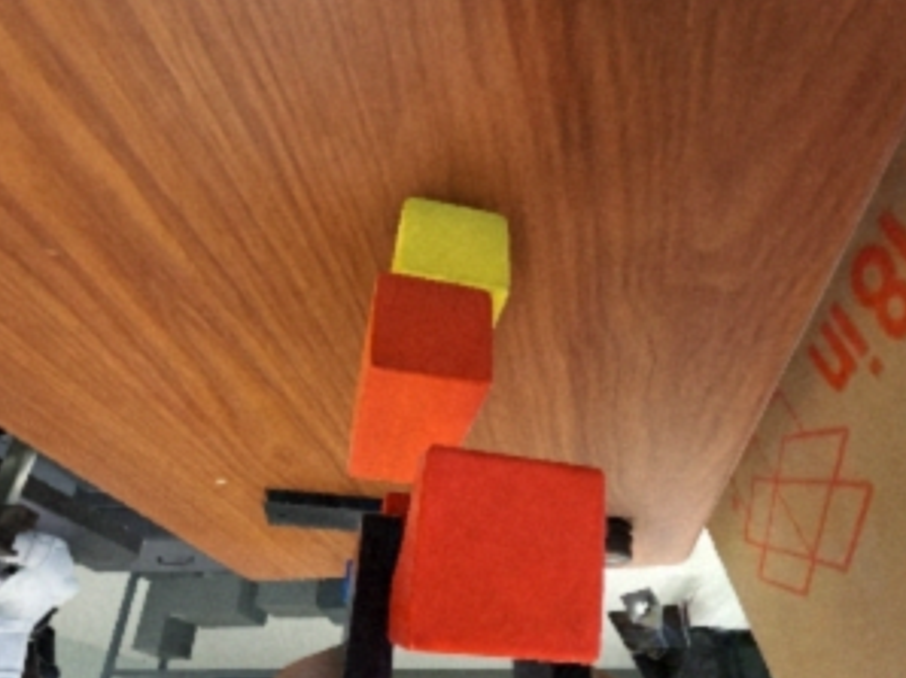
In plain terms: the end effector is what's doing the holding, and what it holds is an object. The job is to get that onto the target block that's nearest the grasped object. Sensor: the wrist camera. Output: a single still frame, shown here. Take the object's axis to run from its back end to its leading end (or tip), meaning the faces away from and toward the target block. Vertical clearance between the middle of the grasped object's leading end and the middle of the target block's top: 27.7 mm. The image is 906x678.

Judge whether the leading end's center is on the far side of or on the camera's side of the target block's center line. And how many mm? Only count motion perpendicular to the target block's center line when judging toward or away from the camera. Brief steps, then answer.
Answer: Leading end at (473, 484), target block at (410, 438)
Gap along the axis ≈ 27.7 mm
Pushed straight on, it lands at (474, 367)
Its miss has a component of 72.3 px towards the camera
Scale that way ≈ 2.14 px/mm
Offset = 72.3 / 2.14 = 33.8 mm
Final answer: camera's side, 33.8 mm
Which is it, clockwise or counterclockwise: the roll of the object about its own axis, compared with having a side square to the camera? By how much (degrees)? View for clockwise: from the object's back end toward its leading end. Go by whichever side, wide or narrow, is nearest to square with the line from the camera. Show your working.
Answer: Across its leading end, its midline runs from (399, 475) to (543, 493)
Square to the camera, that would run from (399, 478) to (547, 490)
So it's rolled about 13° clockwise
Final answer: clockwise, 13°
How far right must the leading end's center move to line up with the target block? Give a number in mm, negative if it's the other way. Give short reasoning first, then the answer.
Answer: Leading end at (473, 484), target block at (410, 438)
Gap along the axis ≈ 27.7 mm
Pushed straight on, it lands at (474, 367)
Its miss has a component of 60.1 px right
Scale that way ≈ 4.15 px/mm
Offset = 60.1 / 4.15 = 14.5 mm
Final answer: -14.5
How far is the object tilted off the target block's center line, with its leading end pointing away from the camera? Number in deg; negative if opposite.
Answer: -14
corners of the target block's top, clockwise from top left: (367, 367), (495, 386), (441, 488), (346, 478)
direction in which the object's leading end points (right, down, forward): [0.08, -0.95, 0.29]
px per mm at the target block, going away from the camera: 1.8
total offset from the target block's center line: 36.8 mm
